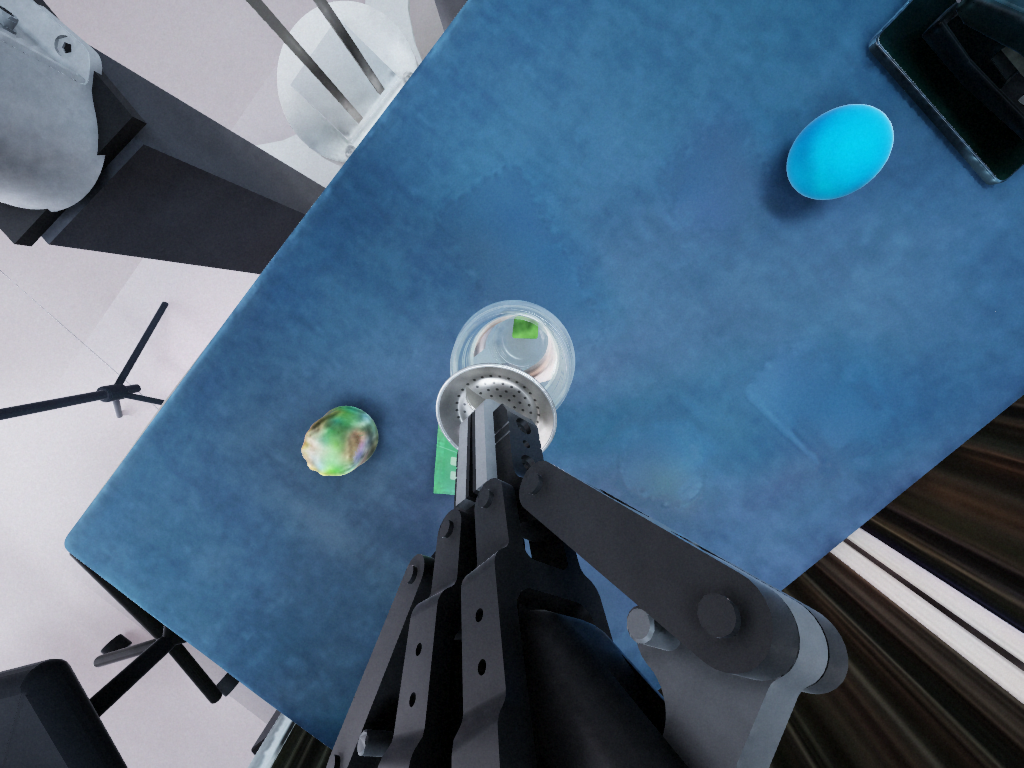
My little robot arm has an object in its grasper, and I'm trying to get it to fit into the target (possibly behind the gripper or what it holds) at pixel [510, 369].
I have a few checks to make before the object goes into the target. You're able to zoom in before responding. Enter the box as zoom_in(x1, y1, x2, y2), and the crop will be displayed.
zoom_in(400, 310, 610, 520)
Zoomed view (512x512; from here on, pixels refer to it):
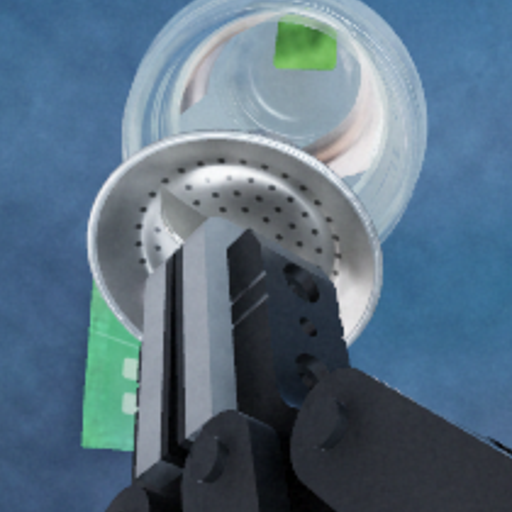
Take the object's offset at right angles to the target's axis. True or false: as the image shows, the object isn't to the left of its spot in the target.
False
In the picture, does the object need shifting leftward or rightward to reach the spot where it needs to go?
It needs shifting rightward.
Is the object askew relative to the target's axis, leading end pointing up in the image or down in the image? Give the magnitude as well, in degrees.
19 degrees up
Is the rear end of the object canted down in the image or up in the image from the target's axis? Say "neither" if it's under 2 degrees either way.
down
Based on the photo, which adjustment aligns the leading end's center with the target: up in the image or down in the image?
up
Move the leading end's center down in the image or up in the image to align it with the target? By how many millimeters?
5.2 mm up
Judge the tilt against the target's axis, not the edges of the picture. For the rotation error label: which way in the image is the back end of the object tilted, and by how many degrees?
Left, 6°
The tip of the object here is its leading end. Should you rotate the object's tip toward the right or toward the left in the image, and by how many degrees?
Toward the left, 6°
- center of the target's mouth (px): (270, 145)
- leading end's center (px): (259, 179)
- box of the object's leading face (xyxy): [202, 126, 318, 229]
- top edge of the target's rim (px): (270, 10)
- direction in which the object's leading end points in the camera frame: [0.15, -0.49, 0.86]
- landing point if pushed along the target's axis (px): (261, 173)
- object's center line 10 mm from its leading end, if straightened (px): (256, 190)
